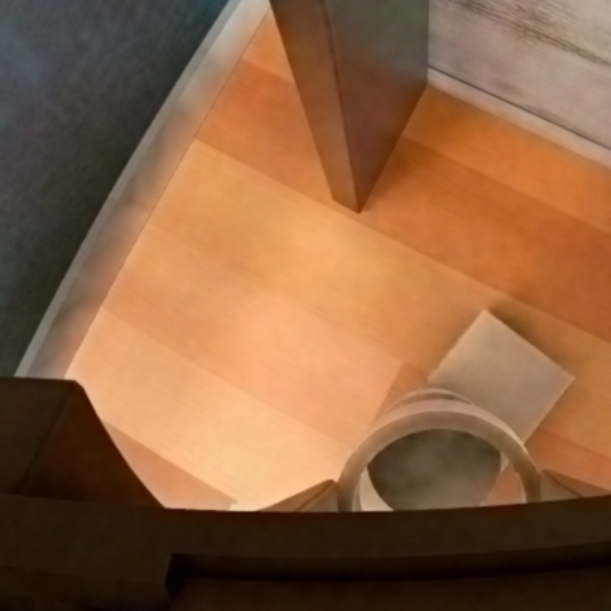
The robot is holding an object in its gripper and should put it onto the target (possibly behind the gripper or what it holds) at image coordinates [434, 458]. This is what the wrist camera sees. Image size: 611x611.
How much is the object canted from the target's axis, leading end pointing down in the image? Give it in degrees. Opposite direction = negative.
-6

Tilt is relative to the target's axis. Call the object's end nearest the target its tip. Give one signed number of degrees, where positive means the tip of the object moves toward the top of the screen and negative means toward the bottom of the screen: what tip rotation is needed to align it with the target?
-6

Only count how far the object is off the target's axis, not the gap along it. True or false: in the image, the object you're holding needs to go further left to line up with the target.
True

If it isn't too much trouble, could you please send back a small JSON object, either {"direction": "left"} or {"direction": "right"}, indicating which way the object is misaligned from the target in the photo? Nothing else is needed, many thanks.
{"direction": "right"}

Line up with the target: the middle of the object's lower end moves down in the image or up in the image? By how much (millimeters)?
Up, 6.7 mm

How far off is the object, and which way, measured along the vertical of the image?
6.7 mm toward the bottom

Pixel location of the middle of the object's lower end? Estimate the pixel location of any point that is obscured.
x=438, y=491

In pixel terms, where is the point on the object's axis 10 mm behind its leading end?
x=439, y=504

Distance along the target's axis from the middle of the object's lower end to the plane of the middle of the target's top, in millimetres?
Can't tell exactly when looking along the axis: roughly 0 to 9 mm. A look from the side would settle it.

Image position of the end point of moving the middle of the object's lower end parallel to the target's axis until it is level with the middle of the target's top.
x=438, y=489

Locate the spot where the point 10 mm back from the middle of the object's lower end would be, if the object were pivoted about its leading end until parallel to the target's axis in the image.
x=439, y=499
